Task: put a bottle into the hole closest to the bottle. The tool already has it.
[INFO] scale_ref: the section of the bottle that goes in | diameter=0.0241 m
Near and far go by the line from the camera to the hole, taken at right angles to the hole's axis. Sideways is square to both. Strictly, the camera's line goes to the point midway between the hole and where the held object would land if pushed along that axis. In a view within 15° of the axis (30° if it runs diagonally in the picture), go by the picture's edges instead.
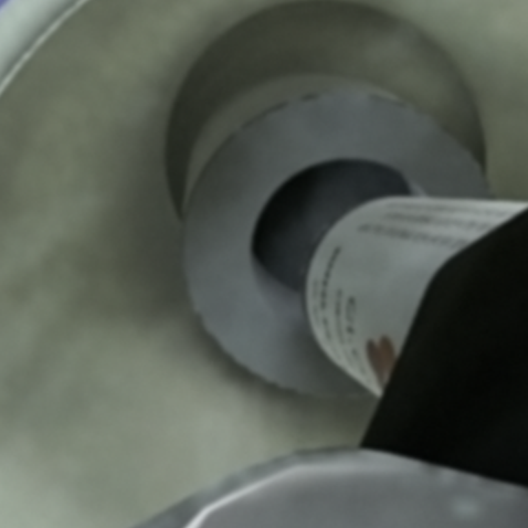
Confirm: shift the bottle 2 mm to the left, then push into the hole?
Not yet. Tilt the bottle's back end 11° to the left and 7° further from the camera, pivoting on its leading end. Then make that move, and guide it straight in.
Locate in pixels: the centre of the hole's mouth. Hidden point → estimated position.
(351, 253)
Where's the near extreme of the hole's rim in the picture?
(302, 169)
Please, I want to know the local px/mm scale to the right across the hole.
6.9
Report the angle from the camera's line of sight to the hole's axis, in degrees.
17
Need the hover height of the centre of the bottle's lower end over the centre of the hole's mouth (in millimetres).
17
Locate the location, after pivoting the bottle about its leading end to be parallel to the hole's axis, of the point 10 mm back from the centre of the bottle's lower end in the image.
(403, 311)
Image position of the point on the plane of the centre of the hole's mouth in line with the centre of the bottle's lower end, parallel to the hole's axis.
(368, 254)
